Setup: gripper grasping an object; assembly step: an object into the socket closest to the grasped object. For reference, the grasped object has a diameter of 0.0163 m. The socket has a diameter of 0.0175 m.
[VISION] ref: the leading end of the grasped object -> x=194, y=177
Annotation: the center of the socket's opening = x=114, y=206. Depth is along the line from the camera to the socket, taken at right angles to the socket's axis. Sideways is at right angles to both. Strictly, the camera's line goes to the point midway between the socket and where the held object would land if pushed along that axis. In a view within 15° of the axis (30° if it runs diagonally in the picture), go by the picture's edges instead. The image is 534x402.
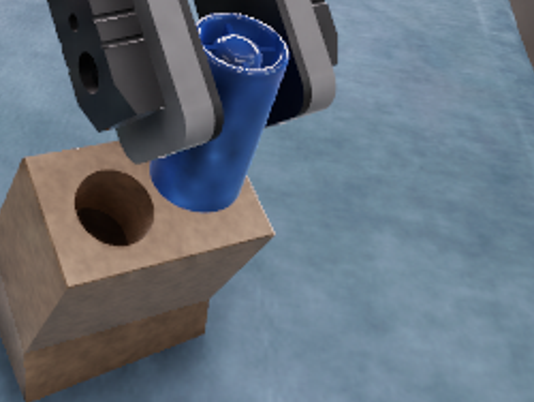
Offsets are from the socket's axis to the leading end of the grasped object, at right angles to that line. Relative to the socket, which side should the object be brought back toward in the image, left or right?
Left

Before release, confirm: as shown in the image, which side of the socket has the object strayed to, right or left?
Right

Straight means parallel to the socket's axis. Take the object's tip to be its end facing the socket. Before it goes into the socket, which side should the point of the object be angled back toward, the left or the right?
It should be angled back toward the left.

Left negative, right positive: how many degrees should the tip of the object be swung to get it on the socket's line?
-13°

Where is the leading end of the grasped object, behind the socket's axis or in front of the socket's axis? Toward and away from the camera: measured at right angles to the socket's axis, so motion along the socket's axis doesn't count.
In front

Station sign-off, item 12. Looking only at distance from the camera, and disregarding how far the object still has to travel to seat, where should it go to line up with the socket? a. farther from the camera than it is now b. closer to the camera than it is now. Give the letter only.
a

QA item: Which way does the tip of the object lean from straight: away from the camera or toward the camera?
The tip leans 8° toward the camera.

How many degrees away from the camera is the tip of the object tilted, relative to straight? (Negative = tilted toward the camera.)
-8°
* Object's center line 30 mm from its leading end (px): x=240, y=42
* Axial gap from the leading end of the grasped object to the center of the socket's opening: 31.8 mm
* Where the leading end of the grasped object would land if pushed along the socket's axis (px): x=137, y=252
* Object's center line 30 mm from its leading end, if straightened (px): x=269, y=79
